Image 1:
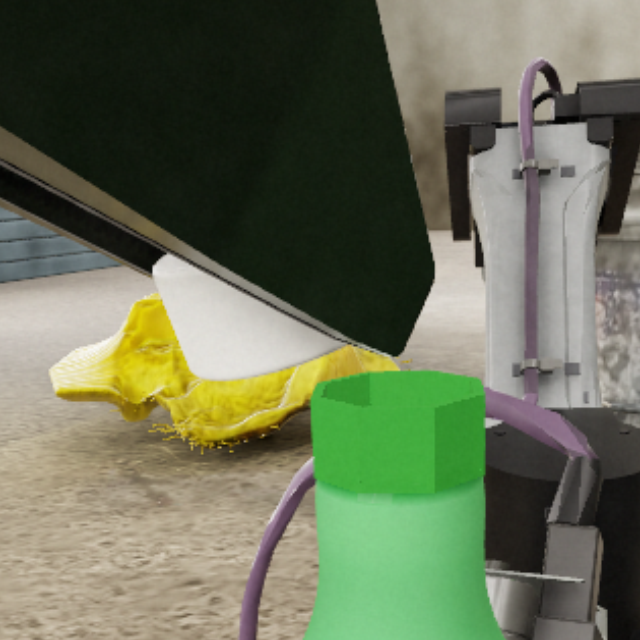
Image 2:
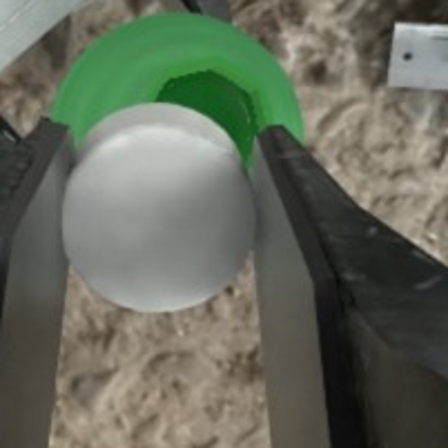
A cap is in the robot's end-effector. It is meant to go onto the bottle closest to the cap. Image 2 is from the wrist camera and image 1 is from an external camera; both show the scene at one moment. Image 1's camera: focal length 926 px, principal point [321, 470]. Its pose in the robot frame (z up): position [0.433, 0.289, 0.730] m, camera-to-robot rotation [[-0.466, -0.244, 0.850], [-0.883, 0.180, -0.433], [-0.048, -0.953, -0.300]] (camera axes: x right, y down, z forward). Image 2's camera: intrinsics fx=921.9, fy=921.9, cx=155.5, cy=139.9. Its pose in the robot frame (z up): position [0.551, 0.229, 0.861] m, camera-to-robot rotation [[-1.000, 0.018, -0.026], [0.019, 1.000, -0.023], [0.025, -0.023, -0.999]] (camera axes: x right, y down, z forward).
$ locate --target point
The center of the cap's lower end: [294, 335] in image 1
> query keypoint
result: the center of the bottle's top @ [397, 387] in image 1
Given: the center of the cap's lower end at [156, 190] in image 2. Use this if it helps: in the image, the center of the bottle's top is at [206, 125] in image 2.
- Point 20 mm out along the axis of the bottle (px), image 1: [394, 236]
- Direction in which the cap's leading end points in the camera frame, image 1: [0.31, 0.86, 0.40]
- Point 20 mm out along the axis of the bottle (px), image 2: [217, 119]
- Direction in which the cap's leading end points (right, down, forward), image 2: [-0.01, -0.27, 0.96]
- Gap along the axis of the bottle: 7.4 mm
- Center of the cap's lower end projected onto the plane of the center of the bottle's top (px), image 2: [155, 188]
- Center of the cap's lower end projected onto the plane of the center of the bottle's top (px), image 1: [297, 387]
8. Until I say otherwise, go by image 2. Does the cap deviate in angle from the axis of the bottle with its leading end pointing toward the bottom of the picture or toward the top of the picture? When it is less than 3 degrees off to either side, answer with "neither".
Up
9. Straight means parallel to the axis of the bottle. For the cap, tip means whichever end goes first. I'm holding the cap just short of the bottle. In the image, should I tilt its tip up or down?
Down
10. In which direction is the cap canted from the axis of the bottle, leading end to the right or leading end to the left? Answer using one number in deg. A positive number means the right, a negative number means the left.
1
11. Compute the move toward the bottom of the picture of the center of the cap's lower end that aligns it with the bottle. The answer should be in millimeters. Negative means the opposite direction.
-11.0
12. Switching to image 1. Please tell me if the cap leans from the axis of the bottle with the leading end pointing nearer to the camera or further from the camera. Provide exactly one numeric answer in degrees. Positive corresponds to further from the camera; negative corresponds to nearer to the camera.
7
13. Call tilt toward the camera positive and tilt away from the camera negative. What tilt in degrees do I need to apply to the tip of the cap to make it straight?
+7°
